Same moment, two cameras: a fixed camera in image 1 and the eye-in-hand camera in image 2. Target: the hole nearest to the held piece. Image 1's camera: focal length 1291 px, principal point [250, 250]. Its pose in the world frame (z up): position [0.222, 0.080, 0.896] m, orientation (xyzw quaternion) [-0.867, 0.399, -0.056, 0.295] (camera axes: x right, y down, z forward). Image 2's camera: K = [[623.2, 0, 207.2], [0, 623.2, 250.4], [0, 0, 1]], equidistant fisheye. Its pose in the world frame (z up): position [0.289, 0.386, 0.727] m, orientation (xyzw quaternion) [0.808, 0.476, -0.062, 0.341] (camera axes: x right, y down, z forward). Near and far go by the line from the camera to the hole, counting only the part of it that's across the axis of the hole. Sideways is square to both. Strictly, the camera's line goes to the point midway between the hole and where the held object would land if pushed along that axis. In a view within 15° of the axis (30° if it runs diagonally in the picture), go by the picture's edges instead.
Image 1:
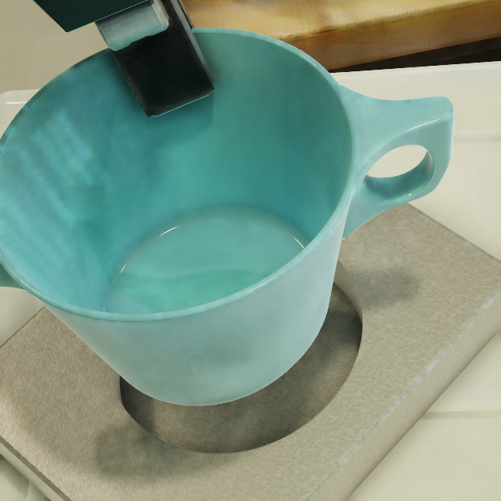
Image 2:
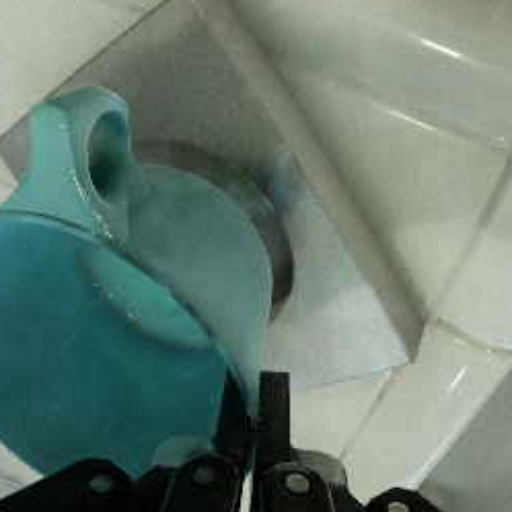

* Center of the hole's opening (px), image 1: [234, 332]
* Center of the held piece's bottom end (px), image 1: [216, 308]
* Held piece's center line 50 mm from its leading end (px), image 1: [184, 197]
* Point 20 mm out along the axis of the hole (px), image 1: [223, 296]
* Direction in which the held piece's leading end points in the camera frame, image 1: [0.15, 0.61, 0.78]
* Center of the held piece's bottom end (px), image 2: [171, 259]
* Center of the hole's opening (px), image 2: [184, 246]
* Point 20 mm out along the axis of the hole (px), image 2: [155, 277]
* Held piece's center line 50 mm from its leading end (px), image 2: [95, 356]
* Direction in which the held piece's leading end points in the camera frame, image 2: [0.36, -0.51, 0.78]
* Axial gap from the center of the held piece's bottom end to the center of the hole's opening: 12.3 mm
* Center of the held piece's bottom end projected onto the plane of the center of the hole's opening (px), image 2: [188, 240]
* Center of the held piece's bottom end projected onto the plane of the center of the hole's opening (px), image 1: [223, 329]
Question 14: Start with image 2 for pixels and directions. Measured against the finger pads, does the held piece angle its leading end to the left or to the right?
Right
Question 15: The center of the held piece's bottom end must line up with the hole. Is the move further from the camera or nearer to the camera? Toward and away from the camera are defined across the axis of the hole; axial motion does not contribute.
Further
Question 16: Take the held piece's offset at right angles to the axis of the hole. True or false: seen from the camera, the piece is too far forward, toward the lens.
True
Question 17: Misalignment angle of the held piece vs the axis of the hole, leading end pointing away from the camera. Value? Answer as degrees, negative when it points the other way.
2.4
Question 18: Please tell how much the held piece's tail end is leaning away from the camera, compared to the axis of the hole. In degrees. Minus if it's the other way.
-2.4
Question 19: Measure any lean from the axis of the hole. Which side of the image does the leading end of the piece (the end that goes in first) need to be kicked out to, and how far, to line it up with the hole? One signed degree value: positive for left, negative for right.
-3.2°
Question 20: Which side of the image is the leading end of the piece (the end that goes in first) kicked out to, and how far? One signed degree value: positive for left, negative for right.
3.2°
